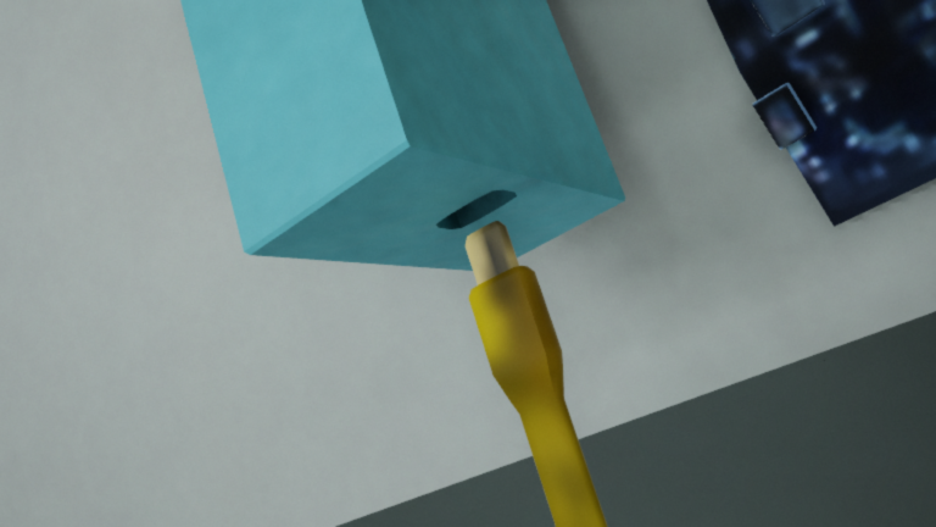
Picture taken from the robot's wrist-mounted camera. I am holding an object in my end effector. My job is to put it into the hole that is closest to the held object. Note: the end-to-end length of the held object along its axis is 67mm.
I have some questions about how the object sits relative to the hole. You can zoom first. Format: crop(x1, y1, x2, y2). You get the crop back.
crop(270, 70, 660, 460)
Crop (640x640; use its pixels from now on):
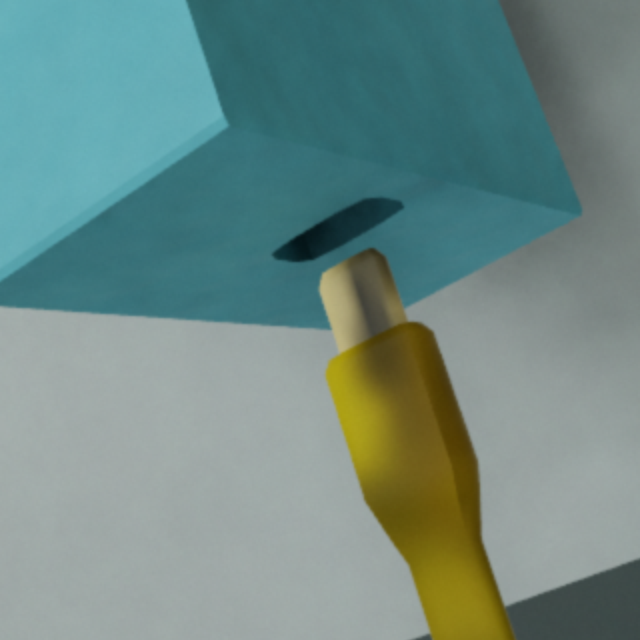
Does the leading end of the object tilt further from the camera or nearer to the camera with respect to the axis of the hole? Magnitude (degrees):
0 degrees
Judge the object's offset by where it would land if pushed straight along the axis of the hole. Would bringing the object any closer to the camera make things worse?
Yes
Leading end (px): [348, 262]
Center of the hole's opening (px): [337, 230]
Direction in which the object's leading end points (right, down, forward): [-0.29, -0.91, 0.28]
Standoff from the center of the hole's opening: 4.5 mm
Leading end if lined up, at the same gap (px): [353, 279]
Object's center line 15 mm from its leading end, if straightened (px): [409, 438]
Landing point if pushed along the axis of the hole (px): [331, 212]
